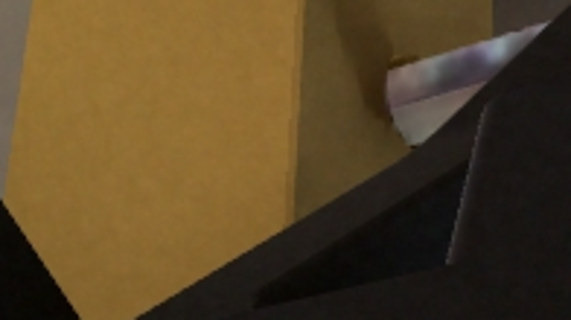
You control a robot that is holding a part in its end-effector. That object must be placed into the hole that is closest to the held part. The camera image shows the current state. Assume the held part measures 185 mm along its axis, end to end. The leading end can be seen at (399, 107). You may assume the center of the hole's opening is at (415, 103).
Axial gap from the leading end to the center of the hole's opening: 1 mm
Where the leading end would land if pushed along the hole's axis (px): (390, 110)
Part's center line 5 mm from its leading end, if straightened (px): (447, 94)
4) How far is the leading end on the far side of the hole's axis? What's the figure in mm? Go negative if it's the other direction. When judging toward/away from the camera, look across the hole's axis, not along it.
-5
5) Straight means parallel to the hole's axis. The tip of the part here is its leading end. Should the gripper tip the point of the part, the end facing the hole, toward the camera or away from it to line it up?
Away from it
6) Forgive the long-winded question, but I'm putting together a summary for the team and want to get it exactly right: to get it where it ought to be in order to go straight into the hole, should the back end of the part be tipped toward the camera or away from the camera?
Toward
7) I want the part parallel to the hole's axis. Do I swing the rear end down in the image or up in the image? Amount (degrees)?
0°
